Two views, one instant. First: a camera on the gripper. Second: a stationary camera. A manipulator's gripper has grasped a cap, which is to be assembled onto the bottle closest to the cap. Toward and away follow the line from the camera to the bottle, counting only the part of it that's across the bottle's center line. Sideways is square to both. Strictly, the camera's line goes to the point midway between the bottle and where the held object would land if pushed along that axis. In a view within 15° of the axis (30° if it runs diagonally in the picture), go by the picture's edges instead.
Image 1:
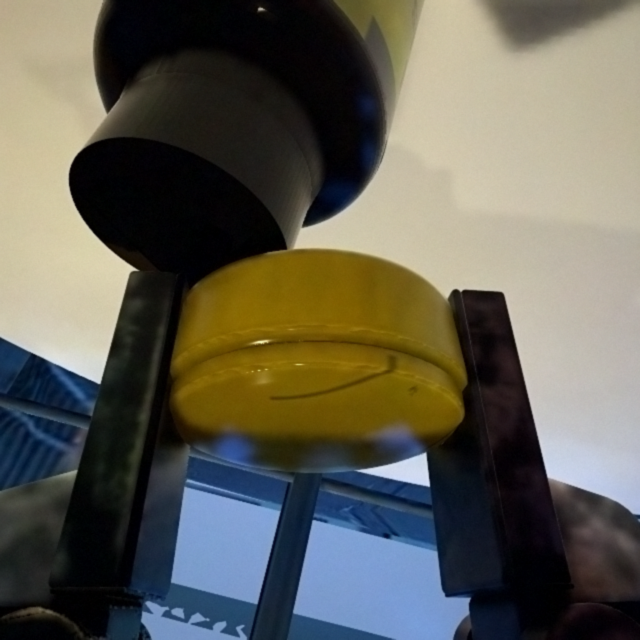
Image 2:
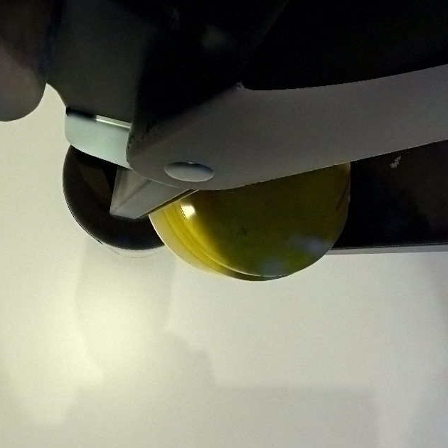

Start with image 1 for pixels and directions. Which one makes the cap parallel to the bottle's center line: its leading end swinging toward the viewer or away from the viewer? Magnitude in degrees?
Toward, 4.6°

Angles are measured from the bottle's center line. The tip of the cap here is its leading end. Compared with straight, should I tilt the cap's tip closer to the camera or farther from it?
Closer to the camera.

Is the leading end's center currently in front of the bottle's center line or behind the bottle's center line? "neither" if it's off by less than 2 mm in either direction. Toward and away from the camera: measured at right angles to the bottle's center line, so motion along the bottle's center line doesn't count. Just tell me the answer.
Behind

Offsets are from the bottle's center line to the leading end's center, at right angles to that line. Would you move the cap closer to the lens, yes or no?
Yes
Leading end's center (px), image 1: (315,336)
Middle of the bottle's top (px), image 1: (180,233)
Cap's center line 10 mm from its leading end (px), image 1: (315,398)
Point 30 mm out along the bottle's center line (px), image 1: (77,434)
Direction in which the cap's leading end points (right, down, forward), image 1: [0.00, -0.85, 0.53]
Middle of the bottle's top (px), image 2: (138,145)
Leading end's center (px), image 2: (227,187)
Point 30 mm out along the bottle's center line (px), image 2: (141,76)
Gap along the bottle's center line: 5.8 mm
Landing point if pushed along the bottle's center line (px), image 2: (220,193)
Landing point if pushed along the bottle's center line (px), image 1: (324,304)

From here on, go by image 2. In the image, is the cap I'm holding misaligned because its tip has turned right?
No

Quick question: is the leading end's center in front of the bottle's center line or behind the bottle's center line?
In front

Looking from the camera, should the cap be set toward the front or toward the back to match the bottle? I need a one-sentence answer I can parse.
It should be set toward the back.

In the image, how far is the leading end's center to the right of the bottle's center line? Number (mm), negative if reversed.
+23.4

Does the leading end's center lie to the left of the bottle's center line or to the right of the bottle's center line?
Right
